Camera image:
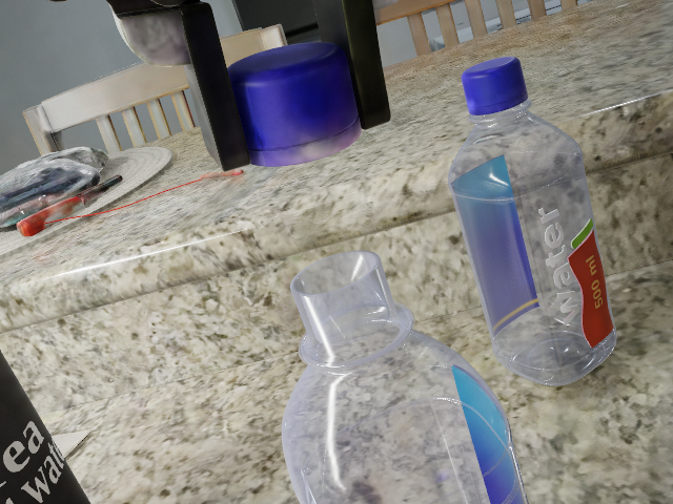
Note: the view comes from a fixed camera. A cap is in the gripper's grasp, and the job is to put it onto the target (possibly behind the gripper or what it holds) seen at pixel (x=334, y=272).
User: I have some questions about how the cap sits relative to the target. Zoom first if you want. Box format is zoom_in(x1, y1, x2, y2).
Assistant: zoom_in(170, 0, 580, 410)
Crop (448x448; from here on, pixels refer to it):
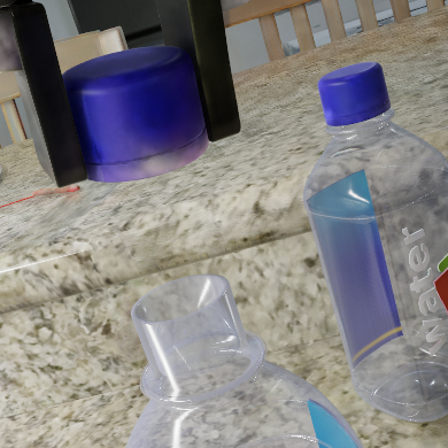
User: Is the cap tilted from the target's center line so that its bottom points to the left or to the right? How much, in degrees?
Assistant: Left, 6.3 degrees
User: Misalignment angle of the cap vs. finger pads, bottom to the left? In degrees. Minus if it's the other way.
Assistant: 0.3
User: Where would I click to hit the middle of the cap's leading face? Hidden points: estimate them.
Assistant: (142, 155)
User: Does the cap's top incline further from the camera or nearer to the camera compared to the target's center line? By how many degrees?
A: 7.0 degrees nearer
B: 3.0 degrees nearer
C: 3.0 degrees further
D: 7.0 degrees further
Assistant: A
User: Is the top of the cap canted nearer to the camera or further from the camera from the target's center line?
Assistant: Nearer
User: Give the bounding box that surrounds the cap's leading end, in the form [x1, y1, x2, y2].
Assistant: [76, 131, 209, 183]
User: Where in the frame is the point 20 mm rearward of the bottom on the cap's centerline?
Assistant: (123, 68)
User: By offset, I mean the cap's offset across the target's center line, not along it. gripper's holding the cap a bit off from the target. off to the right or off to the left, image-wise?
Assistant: to the right
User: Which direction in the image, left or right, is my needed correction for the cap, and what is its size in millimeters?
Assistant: Left, 2.9 mm
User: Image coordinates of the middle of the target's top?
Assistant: (179, 297)
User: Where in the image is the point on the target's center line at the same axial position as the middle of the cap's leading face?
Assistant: (131, 161)
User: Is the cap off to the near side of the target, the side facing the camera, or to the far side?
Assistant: far
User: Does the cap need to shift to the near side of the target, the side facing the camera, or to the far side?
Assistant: near
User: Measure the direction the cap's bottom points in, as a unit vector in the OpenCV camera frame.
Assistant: [0.19, 0.86, 0.47]
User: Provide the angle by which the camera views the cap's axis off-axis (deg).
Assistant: 71.6 degrees
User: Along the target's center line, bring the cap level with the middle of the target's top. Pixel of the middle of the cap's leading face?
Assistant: (190, 291)
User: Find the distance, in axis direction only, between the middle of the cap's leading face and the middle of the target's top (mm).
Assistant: 35.5 mm
